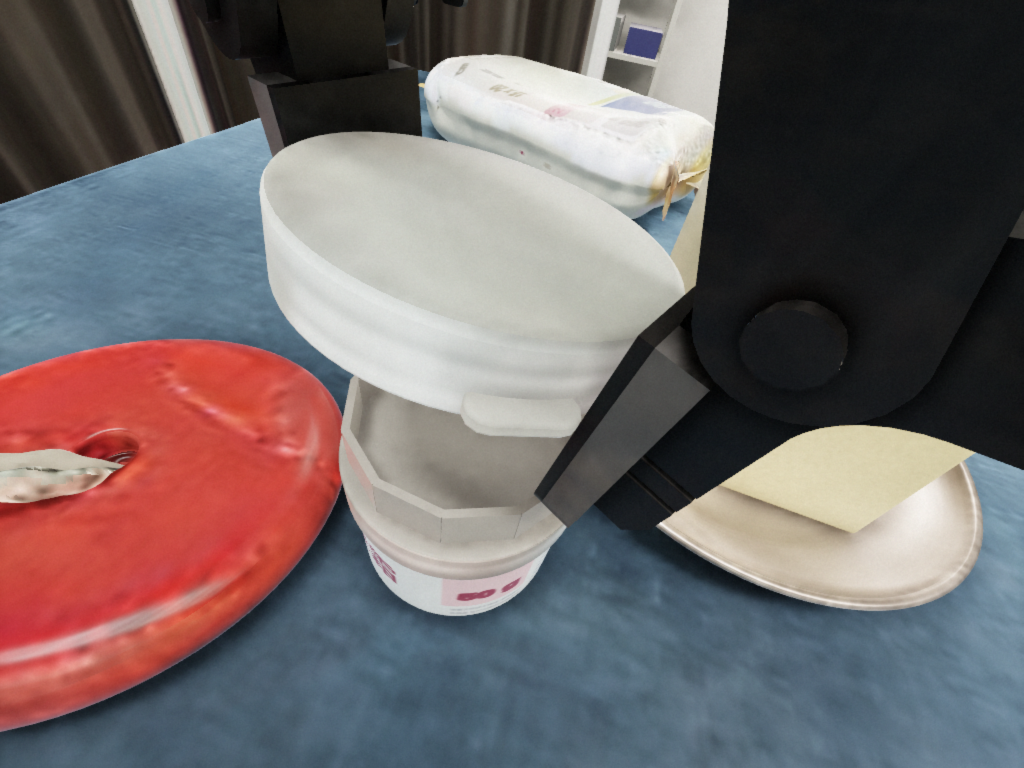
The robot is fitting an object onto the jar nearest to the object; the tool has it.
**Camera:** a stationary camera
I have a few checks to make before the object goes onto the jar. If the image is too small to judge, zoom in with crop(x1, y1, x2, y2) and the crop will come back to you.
crop(120, 0, 740, 620)
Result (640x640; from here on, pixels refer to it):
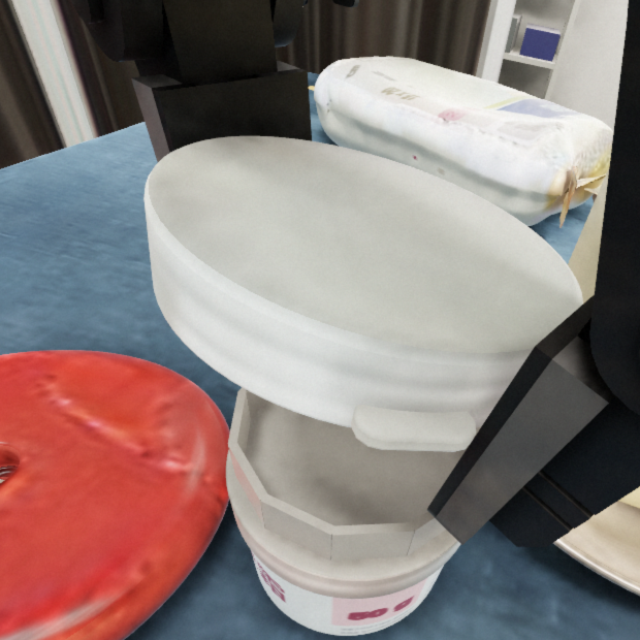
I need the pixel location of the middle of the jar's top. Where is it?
x=364, y=415
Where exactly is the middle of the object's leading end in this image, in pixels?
x=369, y=293
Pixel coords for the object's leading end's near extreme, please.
x=355, y=431
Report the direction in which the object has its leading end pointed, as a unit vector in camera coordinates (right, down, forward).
[-0.28, 0.71, 0.65]
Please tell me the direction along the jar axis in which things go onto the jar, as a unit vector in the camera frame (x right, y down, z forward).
[-0.14, 0.69, 0.71]
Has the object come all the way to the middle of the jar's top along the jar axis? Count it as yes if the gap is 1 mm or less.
No
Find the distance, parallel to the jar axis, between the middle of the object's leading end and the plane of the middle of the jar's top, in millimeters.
25 mm
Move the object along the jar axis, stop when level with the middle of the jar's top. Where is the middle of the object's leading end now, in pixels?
x=358, y=413
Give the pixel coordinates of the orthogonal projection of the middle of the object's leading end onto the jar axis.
x=377, y=295
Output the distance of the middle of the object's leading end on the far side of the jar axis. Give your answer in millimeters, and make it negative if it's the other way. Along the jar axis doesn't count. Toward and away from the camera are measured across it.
0
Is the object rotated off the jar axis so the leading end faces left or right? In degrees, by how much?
8° left
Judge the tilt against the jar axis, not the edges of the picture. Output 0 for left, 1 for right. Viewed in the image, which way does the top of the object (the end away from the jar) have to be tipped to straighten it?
0
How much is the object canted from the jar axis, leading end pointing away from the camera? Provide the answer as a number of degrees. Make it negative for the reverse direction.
-3
